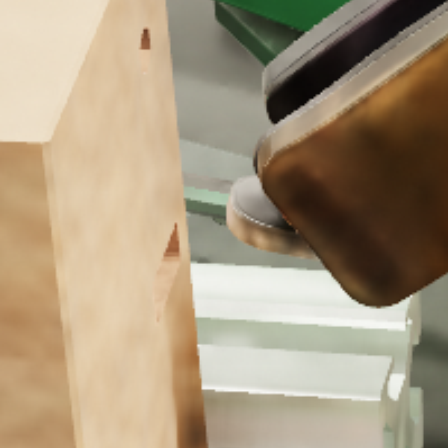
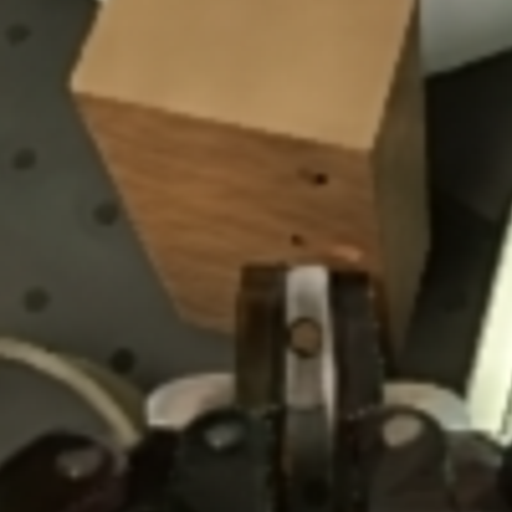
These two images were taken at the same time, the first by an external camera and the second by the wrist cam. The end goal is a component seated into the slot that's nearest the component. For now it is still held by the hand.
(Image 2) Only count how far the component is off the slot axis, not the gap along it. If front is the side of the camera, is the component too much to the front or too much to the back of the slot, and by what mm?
Too much to the front, 8.6 mm.
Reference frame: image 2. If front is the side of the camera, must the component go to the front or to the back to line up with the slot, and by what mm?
To the back, 8.6 mm.
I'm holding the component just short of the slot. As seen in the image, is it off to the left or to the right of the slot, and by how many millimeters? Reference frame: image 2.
To the left, 2.1 mm
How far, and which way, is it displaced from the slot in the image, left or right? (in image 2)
2.1 mm left
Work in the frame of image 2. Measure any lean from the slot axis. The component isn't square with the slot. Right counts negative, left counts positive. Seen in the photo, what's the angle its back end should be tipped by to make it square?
14°
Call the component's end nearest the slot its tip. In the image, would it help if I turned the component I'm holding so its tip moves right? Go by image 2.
Yes
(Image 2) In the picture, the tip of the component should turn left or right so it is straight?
right
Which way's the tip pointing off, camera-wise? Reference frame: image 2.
Toward the camera.
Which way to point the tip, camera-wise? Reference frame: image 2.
Away from the camera.
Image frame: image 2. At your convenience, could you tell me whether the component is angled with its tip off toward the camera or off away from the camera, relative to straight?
Toward
